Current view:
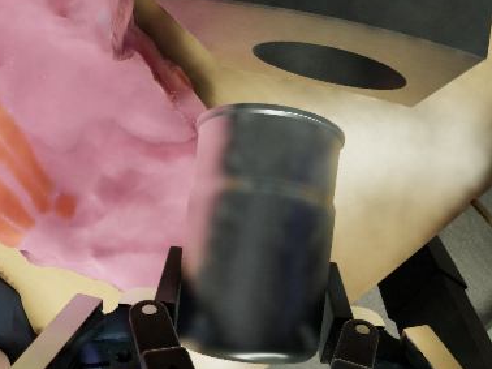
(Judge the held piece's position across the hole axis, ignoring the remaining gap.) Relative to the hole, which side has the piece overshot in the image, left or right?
Left
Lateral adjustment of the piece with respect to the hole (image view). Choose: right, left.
Right
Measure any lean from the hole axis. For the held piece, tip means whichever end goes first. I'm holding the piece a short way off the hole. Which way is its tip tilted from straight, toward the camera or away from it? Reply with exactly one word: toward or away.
away
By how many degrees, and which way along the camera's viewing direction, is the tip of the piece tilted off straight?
16.3° away from the camera
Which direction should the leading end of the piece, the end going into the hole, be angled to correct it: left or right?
right
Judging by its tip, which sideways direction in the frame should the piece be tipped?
Right
